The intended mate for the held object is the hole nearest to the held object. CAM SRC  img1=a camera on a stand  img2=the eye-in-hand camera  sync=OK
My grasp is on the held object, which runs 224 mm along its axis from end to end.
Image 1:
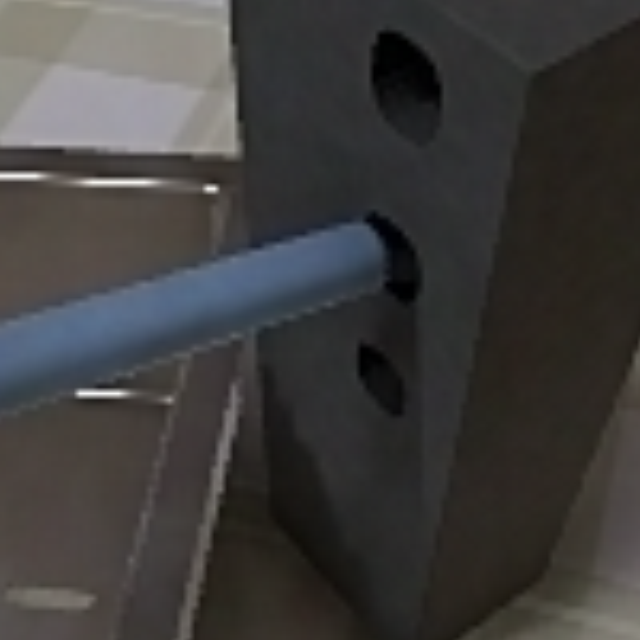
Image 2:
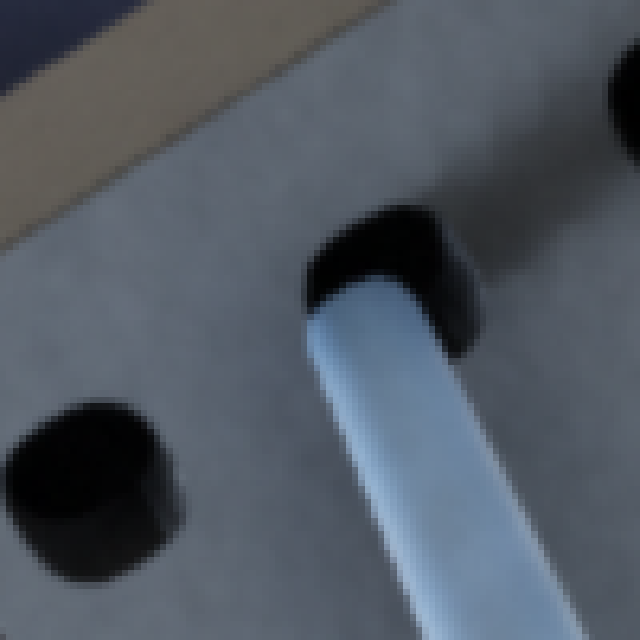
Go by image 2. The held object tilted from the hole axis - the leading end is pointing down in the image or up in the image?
Up
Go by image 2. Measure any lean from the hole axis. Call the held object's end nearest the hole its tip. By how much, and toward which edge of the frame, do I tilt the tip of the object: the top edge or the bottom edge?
11° toward the bottom edge
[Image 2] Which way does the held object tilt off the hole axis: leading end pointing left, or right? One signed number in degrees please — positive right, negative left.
-1
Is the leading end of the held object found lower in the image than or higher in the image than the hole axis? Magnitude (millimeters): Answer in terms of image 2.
Lower, 0.8 mm
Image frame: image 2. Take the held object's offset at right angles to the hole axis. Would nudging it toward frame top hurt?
No
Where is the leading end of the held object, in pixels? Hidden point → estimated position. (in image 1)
(377, 252)
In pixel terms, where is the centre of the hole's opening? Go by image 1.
(391, 259)
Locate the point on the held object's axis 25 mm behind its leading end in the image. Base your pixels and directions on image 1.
(72, 348)
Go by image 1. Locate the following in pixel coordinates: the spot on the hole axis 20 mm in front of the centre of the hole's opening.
(184, 379)
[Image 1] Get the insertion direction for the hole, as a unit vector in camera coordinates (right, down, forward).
[0.80, -0.53, 0.28]
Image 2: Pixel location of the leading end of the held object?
(365, 327)
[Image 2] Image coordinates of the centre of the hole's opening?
(396, 298)
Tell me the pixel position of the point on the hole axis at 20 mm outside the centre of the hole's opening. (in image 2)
(483, 411)
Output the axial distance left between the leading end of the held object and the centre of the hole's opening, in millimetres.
1.6 mm
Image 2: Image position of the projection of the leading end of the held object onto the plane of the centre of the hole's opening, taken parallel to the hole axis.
(359, 319)
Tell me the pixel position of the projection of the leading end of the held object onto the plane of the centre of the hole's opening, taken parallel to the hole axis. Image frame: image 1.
(393, 243)
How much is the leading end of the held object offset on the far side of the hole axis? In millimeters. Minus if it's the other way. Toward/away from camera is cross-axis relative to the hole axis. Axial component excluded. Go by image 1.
-1.5
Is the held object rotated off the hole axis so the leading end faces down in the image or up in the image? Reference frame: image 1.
Down
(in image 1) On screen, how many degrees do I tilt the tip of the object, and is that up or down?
11°, up
